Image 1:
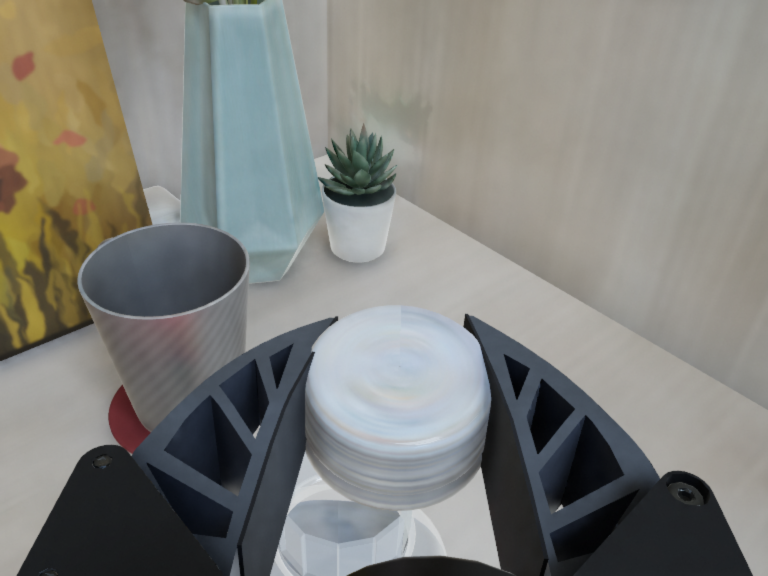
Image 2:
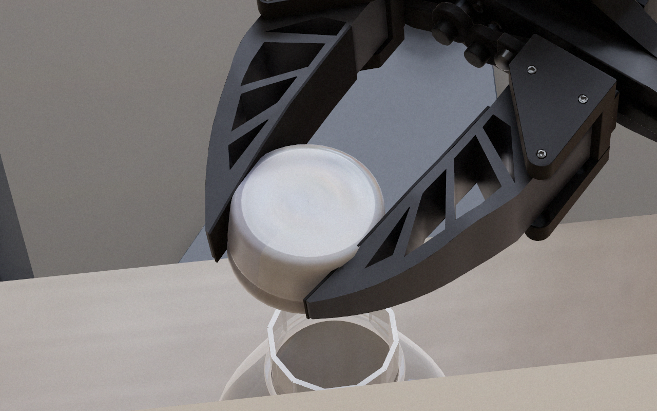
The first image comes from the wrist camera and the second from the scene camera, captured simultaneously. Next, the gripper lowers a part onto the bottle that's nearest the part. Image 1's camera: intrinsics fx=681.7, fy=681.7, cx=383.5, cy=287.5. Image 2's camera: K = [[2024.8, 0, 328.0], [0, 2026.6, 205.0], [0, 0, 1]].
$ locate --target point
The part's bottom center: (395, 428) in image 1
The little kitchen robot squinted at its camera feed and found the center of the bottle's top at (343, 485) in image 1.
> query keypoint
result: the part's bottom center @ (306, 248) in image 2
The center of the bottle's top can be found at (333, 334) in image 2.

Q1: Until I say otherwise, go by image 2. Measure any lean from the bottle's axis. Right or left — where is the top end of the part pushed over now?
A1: It is pushed over to the right.

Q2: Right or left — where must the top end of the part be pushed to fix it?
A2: It must be pushed to the left.

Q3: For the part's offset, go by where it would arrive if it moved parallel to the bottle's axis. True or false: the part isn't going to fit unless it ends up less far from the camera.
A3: True

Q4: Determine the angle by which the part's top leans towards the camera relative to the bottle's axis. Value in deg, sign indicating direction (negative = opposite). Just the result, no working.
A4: -4

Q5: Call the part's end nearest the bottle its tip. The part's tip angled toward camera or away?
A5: toward

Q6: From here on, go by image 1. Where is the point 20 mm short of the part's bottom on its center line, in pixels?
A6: (399, 368)

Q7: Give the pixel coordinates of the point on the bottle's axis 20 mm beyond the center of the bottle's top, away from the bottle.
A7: (344, 432)

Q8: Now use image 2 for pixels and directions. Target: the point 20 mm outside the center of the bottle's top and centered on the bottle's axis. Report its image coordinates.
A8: (332, 297)

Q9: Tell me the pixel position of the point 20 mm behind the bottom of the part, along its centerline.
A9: (308, 203)

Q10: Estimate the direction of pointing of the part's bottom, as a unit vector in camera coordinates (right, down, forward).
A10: [-0.03, 0.59, 0.81]

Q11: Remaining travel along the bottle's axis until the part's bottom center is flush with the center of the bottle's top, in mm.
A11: 27.0 mm

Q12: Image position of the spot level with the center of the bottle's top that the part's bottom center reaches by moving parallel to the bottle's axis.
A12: (308, 300)

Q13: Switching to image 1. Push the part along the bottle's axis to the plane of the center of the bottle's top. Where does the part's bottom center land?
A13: (389, 502)
